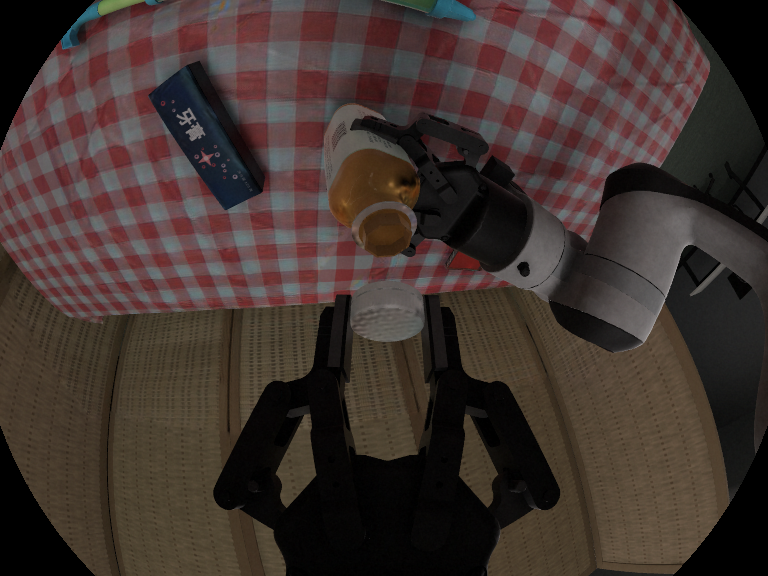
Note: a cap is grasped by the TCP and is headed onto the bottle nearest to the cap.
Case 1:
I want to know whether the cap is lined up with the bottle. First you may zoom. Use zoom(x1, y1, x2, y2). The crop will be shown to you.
zoom(270, 180, 460, 370)
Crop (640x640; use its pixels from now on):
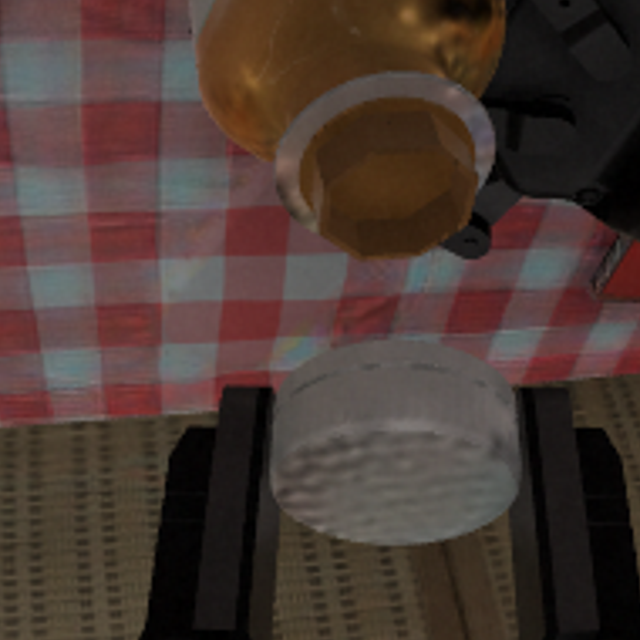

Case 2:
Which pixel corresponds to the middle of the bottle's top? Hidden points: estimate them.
(398, 206)

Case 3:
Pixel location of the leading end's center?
(395, 413)

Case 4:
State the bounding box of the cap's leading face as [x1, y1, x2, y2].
[273, 338, 516, 474]

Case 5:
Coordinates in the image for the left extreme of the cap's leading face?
(277, 424)

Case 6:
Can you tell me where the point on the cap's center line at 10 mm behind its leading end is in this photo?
(395, 472)

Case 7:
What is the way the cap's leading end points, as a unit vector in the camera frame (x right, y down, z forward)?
[0.00, -0.80, 0.59]

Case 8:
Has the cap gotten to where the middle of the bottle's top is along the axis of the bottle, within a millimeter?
no

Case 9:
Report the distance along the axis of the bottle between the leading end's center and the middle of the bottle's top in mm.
44.7 mm

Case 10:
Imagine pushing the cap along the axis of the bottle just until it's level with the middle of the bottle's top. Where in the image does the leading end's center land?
(344, 200)

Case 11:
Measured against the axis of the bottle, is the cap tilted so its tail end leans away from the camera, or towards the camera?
towards

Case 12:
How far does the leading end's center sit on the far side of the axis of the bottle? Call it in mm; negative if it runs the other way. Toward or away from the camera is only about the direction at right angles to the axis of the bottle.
-5.0

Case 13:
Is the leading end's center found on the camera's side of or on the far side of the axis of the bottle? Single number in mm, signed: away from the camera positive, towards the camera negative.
-5.0

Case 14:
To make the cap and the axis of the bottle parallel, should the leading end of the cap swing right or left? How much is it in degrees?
left, 11 deg
